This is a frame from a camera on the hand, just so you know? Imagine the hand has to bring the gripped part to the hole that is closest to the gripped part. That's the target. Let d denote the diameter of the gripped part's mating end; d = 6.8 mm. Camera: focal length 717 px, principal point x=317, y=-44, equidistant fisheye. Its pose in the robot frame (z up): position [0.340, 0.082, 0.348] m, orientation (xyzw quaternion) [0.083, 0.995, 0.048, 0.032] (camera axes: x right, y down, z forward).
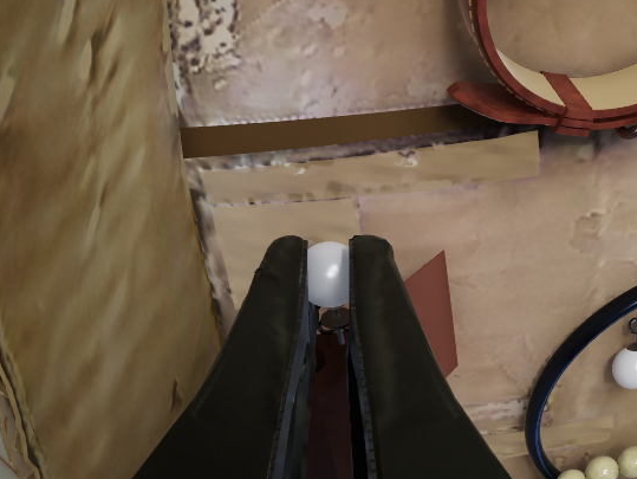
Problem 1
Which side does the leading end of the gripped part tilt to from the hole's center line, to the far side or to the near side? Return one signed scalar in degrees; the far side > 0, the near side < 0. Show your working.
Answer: If it were straight, the gripped part would be seen about 54° from end-on
It's seen about 48° from end-on
Its back end leans 54 - 48 = 6° to the near side, so its leading end points to the far side
Answer: 6
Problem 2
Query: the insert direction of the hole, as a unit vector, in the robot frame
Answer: [0.00, 1.00, 0.00]
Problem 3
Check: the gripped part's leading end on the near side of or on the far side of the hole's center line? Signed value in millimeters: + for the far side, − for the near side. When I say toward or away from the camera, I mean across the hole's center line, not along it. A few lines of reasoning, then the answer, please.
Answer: Leading end at x=341, y=343, hole at x=300, y=361
Gap along the axis ≈ 3.5 mm
Pushed straight in, it lands at x=345, y=361
Its miss has a component of 8.7 px to the near side
Scale that way ≈ 3.8 px/mm
Offset = 8.7 / 3.8 = 2.3 mm
Answer: -2.3
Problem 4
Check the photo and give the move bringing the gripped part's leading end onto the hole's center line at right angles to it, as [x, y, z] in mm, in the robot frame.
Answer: [7.0, 0.0, -1.1]
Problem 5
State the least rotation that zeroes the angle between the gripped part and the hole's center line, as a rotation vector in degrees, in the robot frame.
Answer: [5, 0, 2]
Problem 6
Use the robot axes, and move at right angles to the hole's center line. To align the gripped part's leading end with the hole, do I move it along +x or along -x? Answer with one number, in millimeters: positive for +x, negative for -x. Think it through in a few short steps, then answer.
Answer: Move right ≈ -6.6 mm, along [-0.98, 0.00, -0.18]
Move to the far side ≈ 2.3 mm, along [0.18, 0.00, -0.98]
x: -6.6 × -0.98 + 2.3 × 0.18 = 6.9 mm
Answer: 6.9
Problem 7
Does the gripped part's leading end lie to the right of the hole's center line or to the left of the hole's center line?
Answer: Right
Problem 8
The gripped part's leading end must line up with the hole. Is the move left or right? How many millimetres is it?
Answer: Left, 6.6 mm
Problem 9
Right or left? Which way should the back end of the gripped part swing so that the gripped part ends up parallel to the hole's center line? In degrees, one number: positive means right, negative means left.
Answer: -1
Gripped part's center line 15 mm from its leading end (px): x=327, y=266
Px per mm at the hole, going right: 6.5
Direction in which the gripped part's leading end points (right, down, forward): [0.15, 0.97, 0.19]
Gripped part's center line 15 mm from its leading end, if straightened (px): x=325, y=261
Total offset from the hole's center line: 7.0 mm
